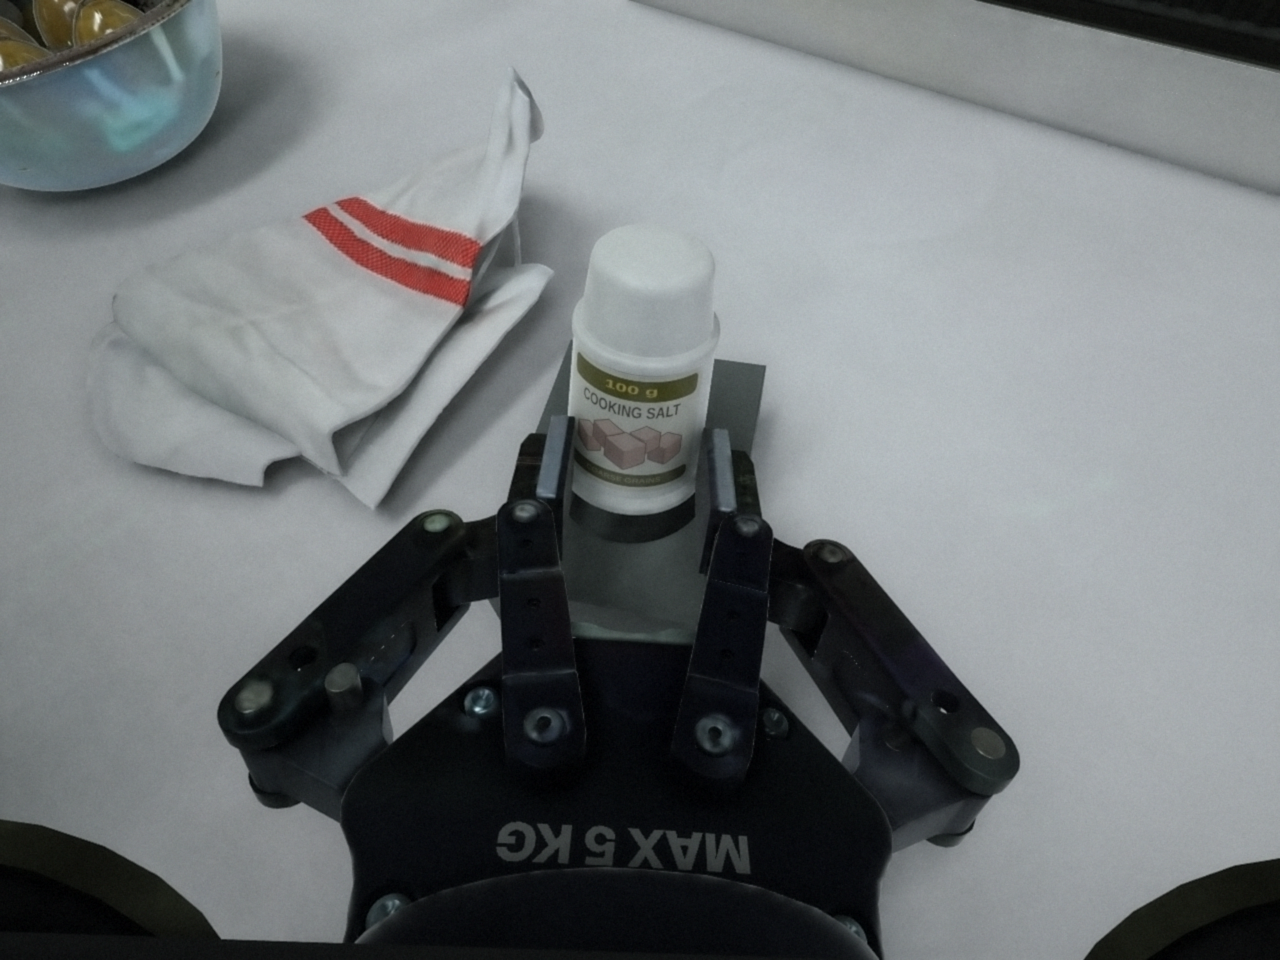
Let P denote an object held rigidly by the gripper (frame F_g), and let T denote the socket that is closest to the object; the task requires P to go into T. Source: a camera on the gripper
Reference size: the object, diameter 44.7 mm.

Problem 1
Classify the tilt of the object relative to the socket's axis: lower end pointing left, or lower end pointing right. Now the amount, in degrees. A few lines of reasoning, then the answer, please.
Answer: Lower end at [632, 460]
50 mm back along its center line: [646, 321]
If it were straight, that would be at [619, 344]
The difference has a component of 30.2 px right
At about 4.02 px/mm, that's 30.2 / 4.02 = 7.5 mm
Its tail end leans asin(7.5 / 50) = 9° that way, so its lower end points left
Final answer: Left, 9 degrees
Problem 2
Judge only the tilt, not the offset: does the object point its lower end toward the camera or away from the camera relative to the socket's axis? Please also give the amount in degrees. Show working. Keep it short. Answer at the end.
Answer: Lower end at [632, 460]
50 mm back along its center line: [646, 321]
If it were straight, that would be at [619, 344]
The difference has a component of 23.4 px away from the camera
At about 2.91 px/mm, that's 23.4 / 2.91 = 8.0 mm
Its tail end leans asin(8.0 / 50) = 9° that way, so its lower end points toward the camera
Final answer: Toward, 9 degrees
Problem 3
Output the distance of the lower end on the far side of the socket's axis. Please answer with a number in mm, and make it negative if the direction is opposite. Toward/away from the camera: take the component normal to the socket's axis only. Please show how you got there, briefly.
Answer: Lower end at [632, 460], socket at [634, 474]
Gap along the axis ≈ 8.6 mm
Pushed straight in, it lands at [633, 475]
Its miss has a component of 1.2 px toward the camera
Scale that way ≈ 2.65 px/mm
Offset = 1.2 / 2.65 = 0.5 mm
Final answer: -0.5
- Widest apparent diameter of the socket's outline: 155 px
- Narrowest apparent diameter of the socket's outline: 129 px
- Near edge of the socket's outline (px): [641, 543]
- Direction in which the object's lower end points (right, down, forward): [-0.08, 0.68, 0.73]
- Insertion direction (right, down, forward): [0.05, 0.54, 0.84]
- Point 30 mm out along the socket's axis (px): [628, 415]
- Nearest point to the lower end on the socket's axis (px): [632, 459]
